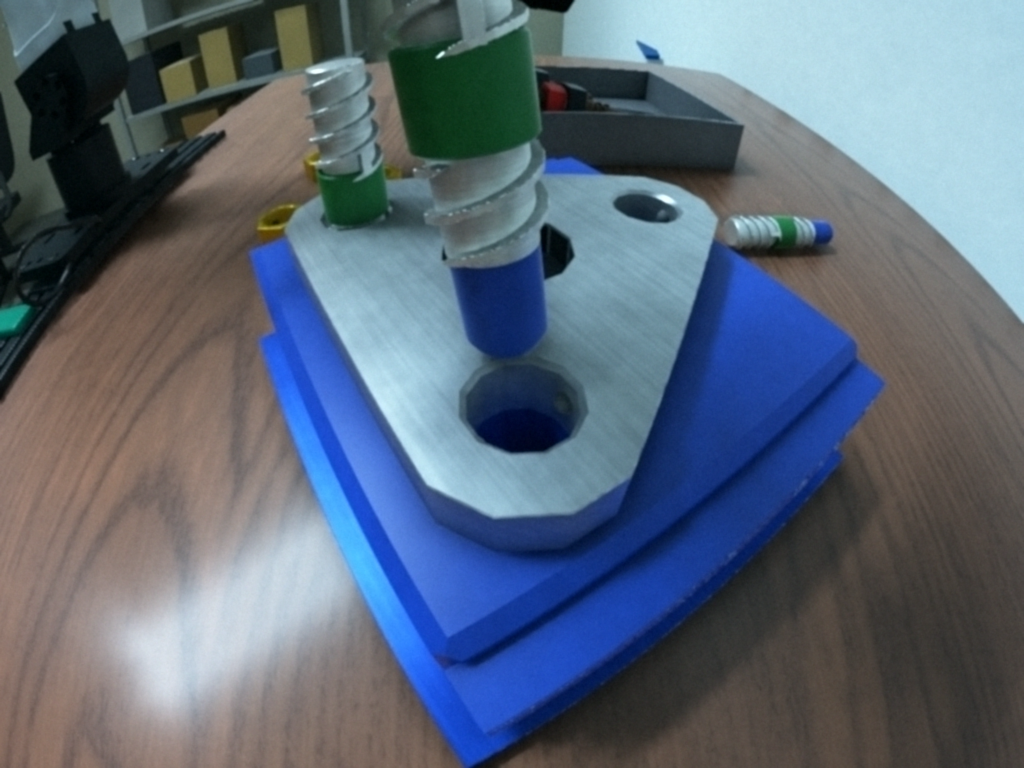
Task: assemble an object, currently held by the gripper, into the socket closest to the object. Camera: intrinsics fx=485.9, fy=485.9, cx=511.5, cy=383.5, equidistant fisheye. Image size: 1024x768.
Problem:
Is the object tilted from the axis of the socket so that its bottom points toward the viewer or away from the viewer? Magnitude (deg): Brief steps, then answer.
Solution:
If it were straight, the object would be seen about 48° from end-on
It's seen about 52° from end-on
Its rear end leans 52 - 48 = 4° away from the viewer, so its bottom points toward the viewer
Answer: Toward, 4°
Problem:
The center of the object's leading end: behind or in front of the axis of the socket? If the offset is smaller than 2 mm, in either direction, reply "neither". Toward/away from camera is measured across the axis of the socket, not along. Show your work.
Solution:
Bottom at x=508, y=337, socket at x=523, y=401
Gap along the axis ≈ 4.3 mm
Pushed straight in, it lands at x=508, y=353
Its miss has a component of 47.4 px away from the viewer
Scale that way ≈ 3.86 px/mm
Offset = 47.4 / 3.86 = 12.3 mm
Answer: Behind
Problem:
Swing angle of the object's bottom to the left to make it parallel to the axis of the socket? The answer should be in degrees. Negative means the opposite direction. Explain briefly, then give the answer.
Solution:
Bottom at x=508, y=337
50 mm back along its center line: x=462, y=68
If it were straight, that would be at x=510, y=67
The difference has a component of 48.8 px to the left
At about 7.25 px/mm, that's 48.8 / 7.25 = 6.7 mm
Its rear end leans asin(6.7 / 50) = 8° that way, so its bottom points to the right
Answer: 8
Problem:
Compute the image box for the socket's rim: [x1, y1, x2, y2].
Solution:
[461, 358, 585, 452]
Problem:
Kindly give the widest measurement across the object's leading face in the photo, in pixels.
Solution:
74 px
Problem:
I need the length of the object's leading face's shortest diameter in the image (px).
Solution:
46 px
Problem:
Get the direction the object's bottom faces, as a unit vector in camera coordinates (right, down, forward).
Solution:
[0.12, 0.71, 0.69]
